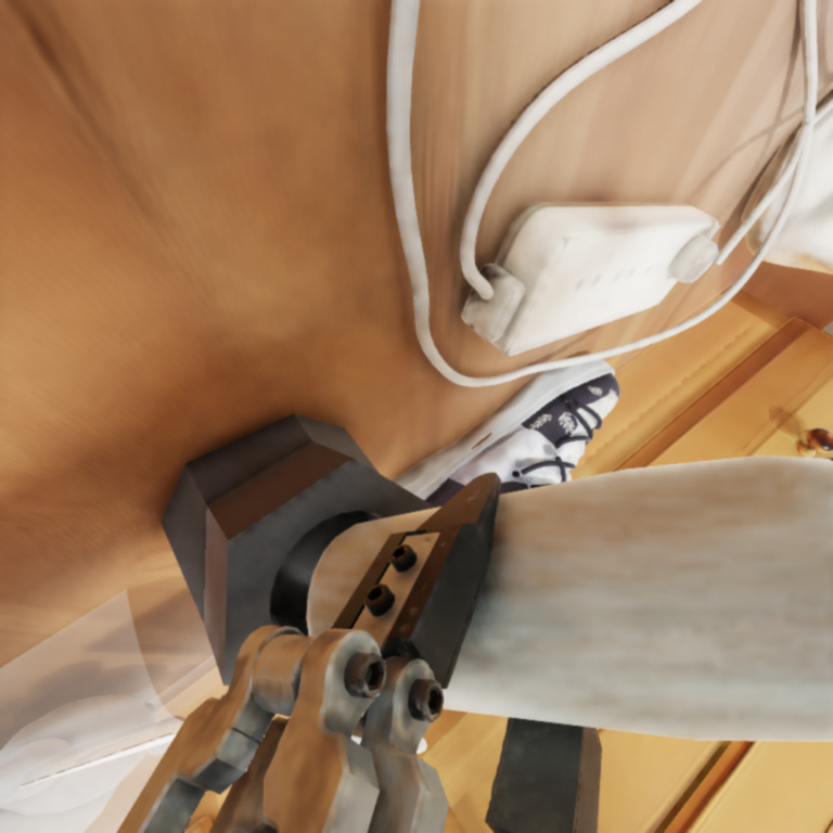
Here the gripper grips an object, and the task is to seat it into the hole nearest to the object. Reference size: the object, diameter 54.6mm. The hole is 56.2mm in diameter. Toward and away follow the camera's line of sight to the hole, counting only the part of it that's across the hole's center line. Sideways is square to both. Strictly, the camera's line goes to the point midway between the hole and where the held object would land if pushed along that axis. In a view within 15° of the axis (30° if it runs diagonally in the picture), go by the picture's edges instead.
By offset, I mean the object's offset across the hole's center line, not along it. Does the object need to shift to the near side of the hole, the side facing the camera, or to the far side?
near

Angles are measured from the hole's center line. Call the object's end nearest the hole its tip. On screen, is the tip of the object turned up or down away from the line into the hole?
down
